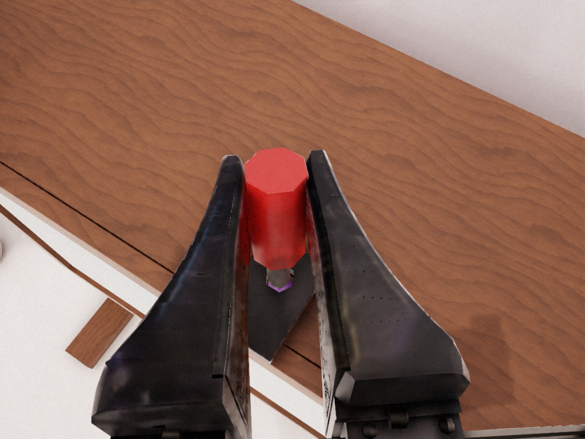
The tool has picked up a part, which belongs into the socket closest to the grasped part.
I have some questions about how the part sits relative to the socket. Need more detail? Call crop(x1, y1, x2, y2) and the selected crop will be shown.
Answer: crop(210, 220, 320, 330)
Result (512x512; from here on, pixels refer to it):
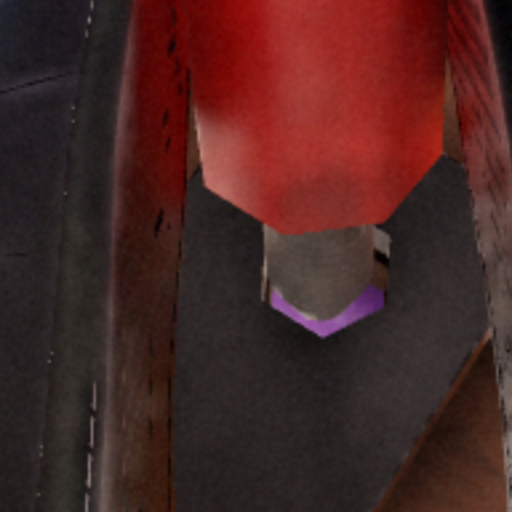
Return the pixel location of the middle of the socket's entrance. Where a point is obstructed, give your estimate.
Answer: (326, 267)
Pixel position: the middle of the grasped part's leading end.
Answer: (320, 298)
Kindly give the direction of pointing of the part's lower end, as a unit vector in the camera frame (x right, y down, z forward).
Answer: [-0.01, 0.62, 0.79]
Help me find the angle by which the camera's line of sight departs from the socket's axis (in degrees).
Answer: 18 degrees
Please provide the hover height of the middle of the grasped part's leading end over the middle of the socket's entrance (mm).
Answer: 2.0 mm
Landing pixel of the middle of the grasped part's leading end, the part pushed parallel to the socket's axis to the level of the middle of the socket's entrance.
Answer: (320, 306)
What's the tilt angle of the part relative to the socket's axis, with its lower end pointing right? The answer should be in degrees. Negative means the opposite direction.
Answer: 0
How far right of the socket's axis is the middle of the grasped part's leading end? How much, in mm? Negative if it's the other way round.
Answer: -0.4
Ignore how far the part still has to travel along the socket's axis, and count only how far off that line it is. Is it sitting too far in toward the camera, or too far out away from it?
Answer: Too far in toward the camera
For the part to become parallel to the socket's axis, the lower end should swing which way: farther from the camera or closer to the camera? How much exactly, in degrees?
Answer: farther, 13 degrees
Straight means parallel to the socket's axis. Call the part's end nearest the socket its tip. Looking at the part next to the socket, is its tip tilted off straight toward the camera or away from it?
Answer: Its tip is tilted off toward the camera.
